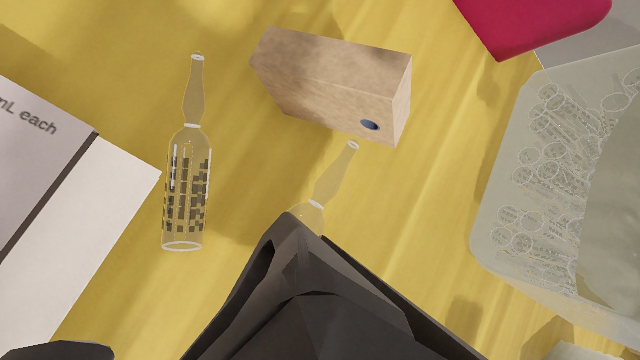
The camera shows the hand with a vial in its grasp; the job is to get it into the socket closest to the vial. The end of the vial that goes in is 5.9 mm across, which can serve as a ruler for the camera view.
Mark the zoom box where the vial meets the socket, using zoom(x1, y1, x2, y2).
zoom(280, 90, 400, 210)
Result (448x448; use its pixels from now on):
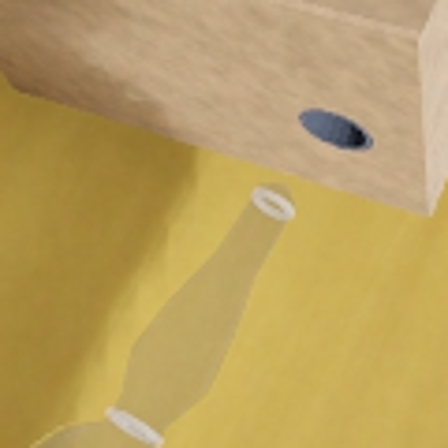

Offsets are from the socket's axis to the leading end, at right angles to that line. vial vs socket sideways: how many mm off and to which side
2.7 mm, left

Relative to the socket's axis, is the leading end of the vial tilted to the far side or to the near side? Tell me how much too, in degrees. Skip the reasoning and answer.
Far side, 2.2 degrees

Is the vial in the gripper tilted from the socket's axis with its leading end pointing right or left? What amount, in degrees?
Right, 7.5 degrees
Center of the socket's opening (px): (335, 130)
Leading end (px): (286, 182)
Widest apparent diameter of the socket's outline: 64 px
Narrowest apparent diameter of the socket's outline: 26 px
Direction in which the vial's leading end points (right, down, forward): [0.52, -0.83, 0.22]
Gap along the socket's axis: 0.82 cm
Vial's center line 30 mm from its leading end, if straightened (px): (177, 430)
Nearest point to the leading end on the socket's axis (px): (308, 194)
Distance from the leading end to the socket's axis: 0.29 cm
